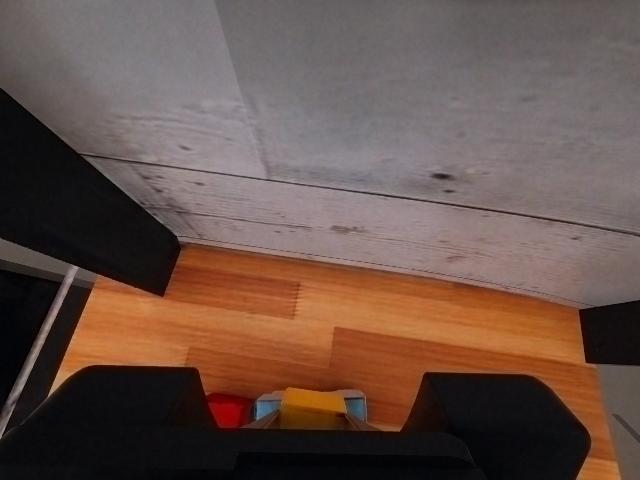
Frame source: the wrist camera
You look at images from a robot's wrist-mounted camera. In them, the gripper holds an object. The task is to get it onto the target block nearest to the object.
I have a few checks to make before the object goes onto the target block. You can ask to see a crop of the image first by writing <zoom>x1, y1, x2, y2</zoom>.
<zoom>180, 290, 370, 480</zoom>
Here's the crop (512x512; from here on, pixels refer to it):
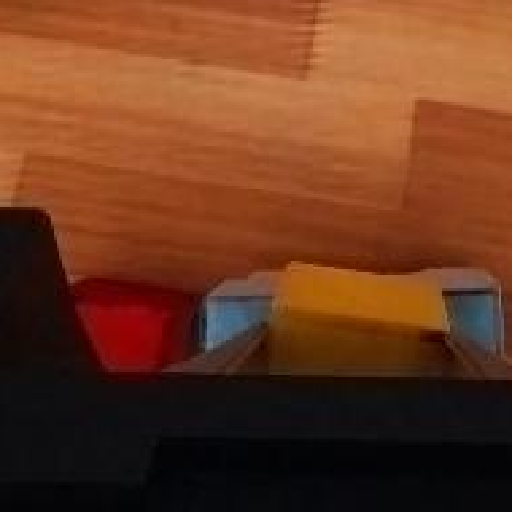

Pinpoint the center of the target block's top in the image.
(351, 375)

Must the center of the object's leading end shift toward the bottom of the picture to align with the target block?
yes

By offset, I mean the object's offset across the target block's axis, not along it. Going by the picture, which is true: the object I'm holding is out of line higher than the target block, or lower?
higher

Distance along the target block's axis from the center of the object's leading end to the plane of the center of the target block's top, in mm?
Unclear when looking along the axis: probably 2 to 22 mm. A side view would settle it.

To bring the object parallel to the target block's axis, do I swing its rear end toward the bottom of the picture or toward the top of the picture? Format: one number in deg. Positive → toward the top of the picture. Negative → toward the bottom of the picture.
8

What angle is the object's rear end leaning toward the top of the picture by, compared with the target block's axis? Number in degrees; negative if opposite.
-8

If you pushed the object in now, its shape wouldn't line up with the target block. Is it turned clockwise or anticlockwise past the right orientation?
It's turned clockwise past it.

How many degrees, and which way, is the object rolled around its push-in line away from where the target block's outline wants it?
9° clockwise.

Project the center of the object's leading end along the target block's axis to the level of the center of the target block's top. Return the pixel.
(354, 347)

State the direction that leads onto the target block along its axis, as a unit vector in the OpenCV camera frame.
[-0.02, 0.34, 0.94]

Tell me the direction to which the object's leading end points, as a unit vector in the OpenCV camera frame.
[0.00, 0.20, 0.98]

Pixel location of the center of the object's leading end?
(353, 351)

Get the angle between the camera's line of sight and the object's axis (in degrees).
19

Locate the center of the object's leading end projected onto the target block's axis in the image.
(351, 380)
